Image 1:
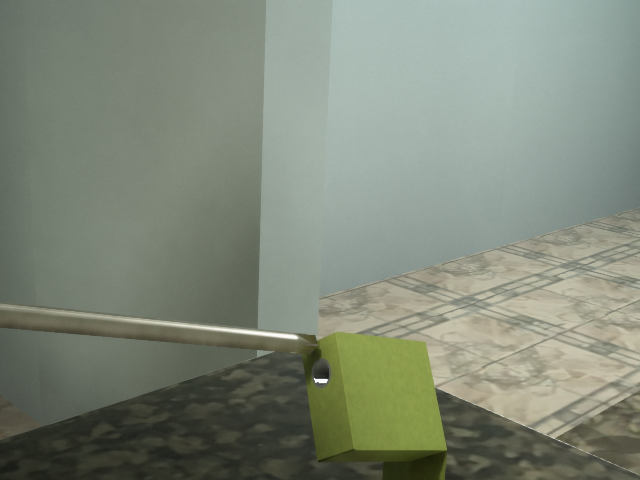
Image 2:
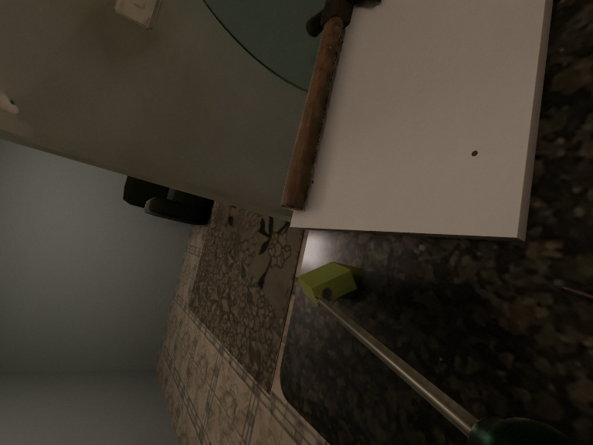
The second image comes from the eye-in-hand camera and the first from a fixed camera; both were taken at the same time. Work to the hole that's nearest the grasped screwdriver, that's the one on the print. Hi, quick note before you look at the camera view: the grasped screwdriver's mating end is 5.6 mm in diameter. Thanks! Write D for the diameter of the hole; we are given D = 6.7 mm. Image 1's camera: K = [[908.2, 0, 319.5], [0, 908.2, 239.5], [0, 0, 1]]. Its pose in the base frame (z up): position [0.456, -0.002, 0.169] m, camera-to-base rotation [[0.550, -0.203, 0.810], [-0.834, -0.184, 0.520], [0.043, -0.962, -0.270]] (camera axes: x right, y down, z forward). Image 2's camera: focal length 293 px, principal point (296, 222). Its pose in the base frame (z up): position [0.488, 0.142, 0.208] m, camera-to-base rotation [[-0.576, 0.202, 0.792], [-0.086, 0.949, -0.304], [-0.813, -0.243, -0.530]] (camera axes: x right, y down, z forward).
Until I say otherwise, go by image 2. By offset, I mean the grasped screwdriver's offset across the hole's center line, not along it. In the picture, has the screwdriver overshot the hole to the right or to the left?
It has overshot to the left.

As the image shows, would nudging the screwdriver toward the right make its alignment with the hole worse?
No

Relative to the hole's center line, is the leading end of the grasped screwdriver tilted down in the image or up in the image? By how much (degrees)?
Down, 1°

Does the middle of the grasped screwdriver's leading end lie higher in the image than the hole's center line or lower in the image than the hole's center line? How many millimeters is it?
Lower, 2.6 mm

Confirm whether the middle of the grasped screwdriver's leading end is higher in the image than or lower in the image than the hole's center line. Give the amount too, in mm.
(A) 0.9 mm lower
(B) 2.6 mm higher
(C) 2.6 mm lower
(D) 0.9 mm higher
C

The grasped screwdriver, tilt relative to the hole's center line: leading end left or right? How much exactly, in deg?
0°

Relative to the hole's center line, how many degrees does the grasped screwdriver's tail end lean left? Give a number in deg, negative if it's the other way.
0
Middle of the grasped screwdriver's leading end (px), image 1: (315, 344)
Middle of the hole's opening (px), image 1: (321, 373)
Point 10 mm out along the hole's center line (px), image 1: (294, 371)
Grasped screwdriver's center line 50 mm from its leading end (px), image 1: (166, 330)
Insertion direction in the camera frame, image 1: [0.75, 0.15, 0.65]
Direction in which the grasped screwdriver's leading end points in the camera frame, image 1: [0.74, 0.15, 0.66]
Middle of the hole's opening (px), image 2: (327, 292)
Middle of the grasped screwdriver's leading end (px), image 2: (317, 297)
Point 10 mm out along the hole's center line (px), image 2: (332, 296)
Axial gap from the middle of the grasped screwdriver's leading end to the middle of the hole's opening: 0.8 mm
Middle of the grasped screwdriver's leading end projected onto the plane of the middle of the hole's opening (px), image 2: (317, 297)
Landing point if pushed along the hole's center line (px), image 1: (317, 345)
